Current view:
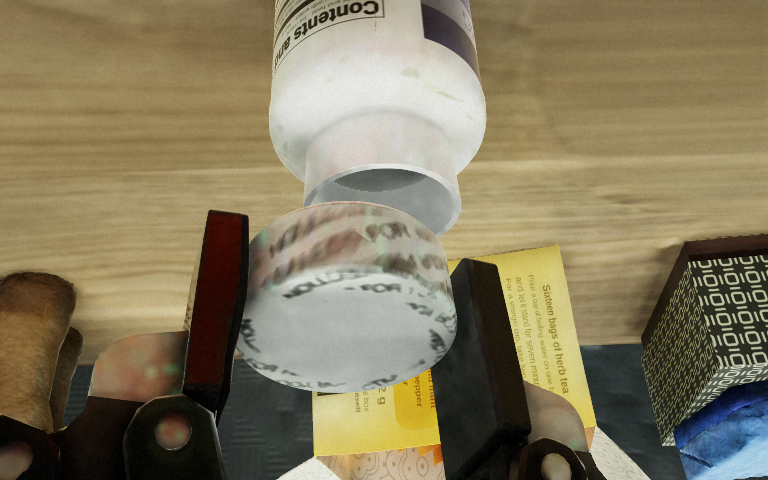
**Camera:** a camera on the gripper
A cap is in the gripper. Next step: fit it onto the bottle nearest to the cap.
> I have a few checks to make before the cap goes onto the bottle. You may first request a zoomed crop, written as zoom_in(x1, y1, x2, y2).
zoom_in(170, 40, 610, 480)
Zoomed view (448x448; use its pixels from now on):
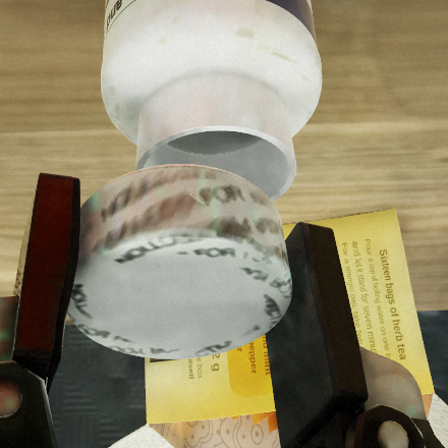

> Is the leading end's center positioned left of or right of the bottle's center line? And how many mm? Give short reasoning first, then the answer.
Leading end at (178, 230), bottle at (216, 176)
Gap along the axis ≈ 10.5 mm
Pushed straight on, it lands at (177, 183)
Its miss has a component of 38.5 px left
Scale that way ≈ 5.15 px/mm
Offset = 38.5 / 5.15 = 7.5 mm
Answer: 7.5 mm left

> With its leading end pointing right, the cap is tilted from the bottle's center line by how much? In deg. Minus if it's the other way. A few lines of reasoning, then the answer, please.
Leading end at (178, 230)
10 mm back along its center line: (179, 273)
If it were straight, that would be at (179, 278)
The difference has a component of 0.7 px right
At about 5.57 px/mm, that's 0.7 / 5.57 = 0.1 mm
Its back end leans asin(0.1 / 10) = 1° that way, so its leading end points left
Answer: -1

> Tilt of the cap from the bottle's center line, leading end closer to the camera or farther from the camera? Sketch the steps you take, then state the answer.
Leading end at (178, 230)
10 mm back along its center line: (179, 273)
If it were straight, that would be at (179, 278)
The difference has a component of 3.8 px closer to the camera
At about 2.5 px/mm, that's 3.8 / 2.5 = 1.5 mm
Its back end leans asin(1.5 / 10) = 9° that way, so its leading end points farther from the camera
Answer: Farther

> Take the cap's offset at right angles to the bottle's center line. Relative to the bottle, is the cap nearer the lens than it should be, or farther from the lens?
Farther

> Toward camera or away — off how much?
2.1 mm away from the camera.
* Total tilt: 9 degrees
